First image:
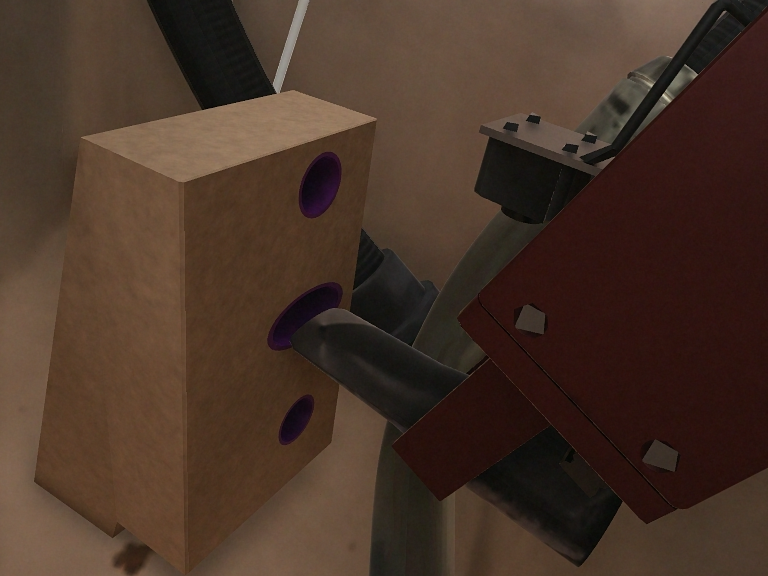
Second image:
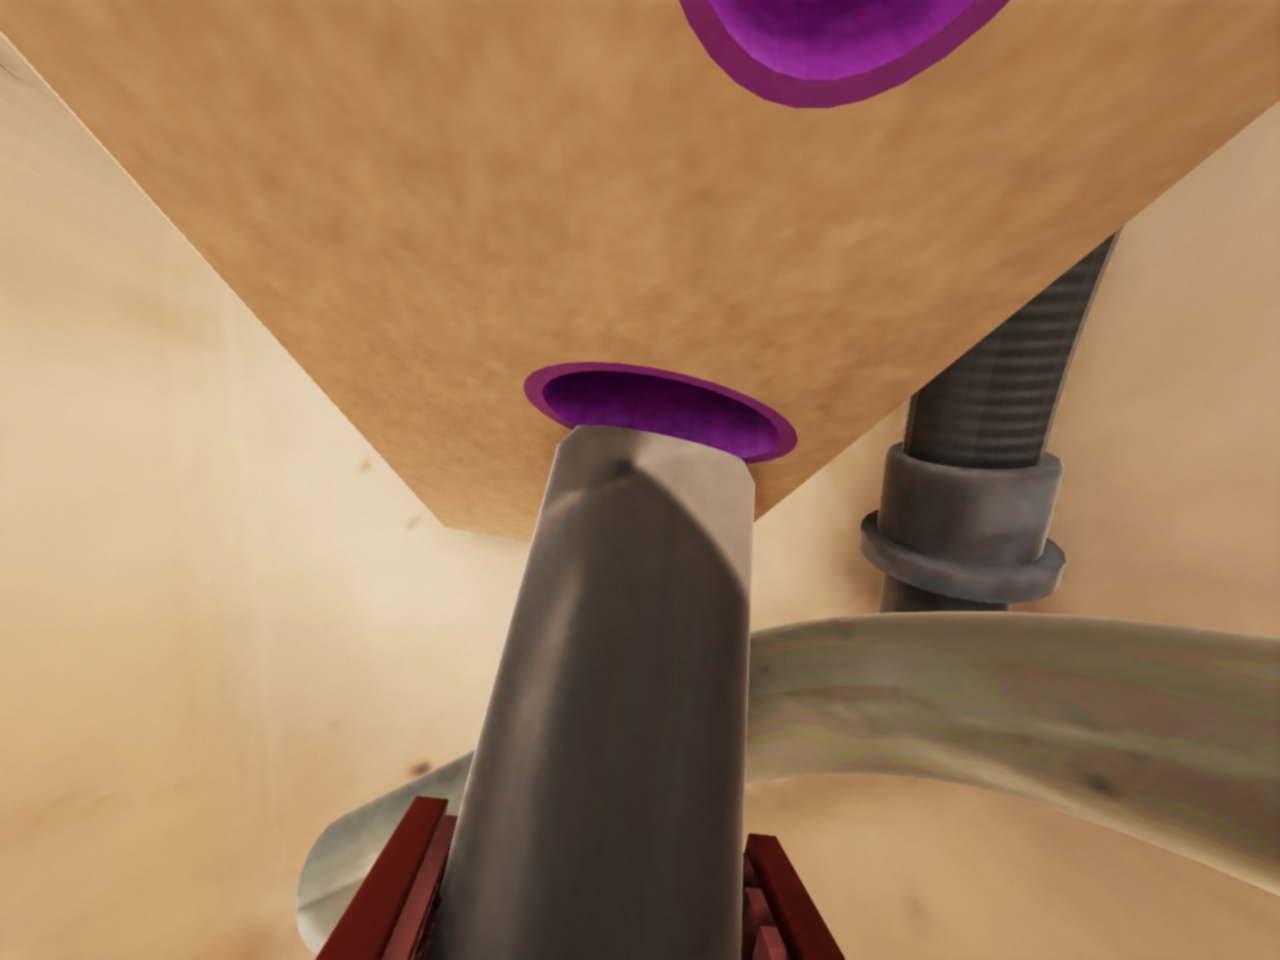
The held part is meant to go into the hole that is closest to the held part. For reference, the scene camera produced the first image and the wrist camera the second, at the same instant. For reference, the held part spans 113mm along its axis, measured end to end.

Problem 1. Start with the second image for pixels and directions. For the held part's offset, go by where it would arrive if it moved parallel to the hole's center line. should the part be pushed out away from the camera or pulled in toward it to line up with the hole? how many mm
pulled in toward the camera, 3.0 mm

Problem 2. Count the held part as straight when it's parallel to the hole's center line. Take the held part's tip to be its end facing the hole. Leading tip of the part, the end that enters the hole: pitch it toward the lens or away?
Away

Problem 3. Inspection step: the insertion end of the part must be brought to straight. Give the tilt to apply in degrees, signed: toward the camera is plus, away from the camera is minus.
-7°
